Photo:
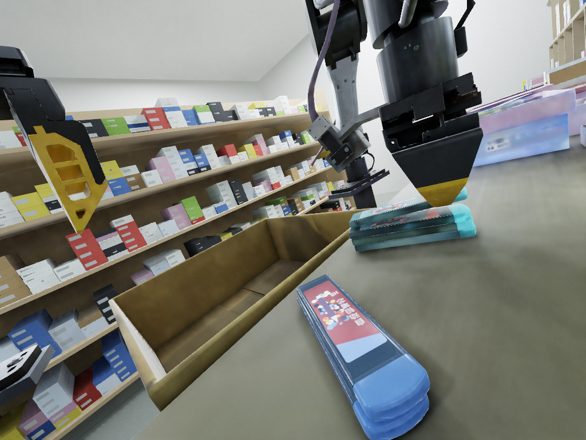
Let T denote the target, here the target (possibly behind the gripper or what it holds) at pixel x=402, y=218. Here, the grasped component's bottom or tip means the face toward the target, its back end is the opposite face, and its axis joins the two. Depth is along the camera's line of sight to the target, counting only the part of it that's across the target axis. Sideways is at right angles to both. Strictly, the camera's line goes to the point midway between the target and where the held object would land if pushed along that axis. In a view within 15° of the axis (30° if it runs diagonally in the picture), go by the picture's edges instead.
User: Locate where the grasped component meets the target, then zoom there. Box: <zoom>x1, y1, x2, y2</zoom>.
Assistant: <zoom>320, 130, 530, 340</zoom>
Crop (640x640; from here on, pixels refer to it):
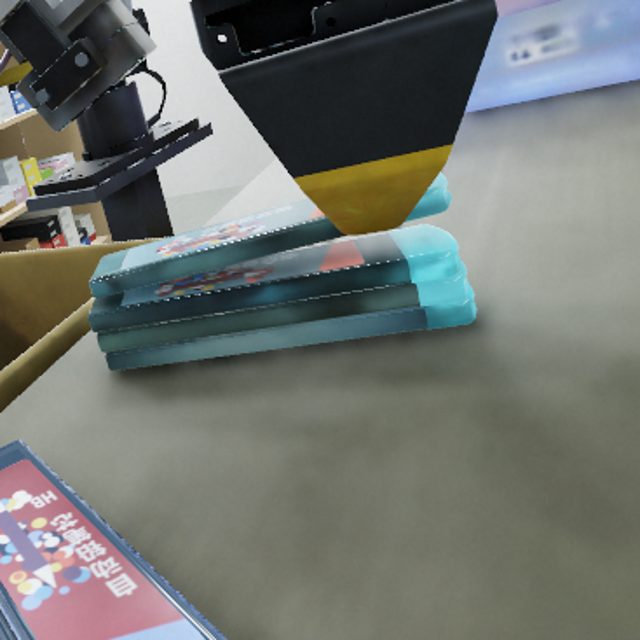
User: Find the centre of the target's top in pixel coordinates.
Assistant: (252, 270)
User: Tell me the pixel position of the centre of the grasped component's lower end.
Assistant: (254, 246)
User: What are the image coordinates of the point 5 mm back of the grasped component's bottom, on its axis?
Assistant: (249, 234)
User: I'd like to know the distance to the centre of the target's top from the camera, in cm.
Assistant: 26.1 cm
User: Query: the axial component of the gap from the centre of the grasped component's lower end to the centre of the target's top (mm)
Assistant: 6 mm
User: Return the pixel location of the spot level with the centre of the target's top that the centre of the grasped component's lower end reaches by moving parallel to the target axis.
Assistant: (257, 261)
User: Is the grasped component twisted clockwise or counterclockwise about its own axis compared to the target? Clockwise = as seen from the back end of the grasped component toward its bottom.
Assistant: Clockwise
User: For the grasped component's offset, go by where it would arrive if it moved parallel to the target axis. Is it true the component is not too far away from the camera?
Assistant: No
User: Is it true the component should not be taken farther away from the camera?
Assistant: Yes
